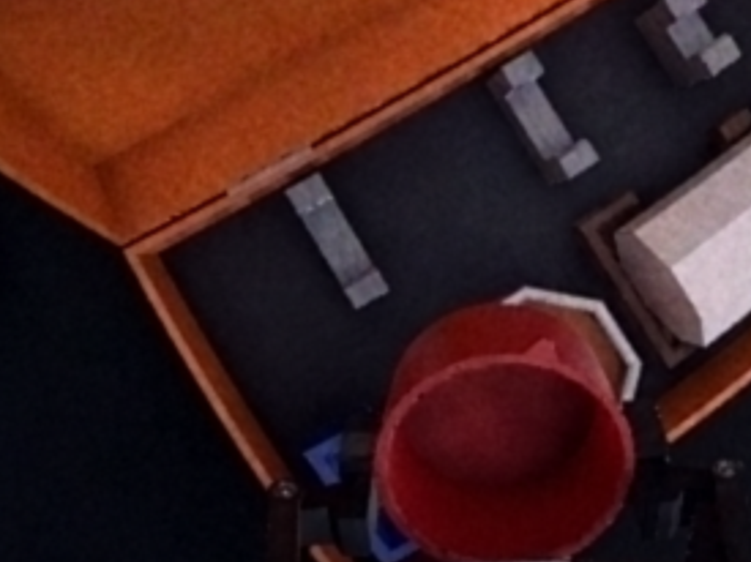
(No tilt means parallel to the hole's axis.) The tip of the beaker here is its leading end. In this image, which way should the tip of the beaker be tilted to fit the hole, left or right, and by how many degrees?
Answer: Left, 9 degrees

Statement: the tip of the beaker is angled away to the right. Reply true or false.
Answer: true

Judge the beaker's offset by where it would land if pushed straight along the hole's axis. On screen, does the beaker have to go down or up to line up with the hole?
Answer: Down

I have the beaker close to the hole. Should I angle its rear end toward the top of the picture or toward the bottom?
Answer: Top

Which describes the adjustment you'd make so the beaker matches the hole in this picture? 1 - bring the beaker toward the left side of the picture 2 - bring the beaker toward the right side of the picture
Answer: 2

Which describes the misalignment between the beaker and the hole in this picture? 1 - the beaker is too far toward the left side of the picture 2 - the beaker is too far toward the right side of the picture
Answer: 1

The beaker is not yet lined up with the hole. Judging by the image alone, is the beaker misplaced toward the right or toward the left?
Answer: Toward the left
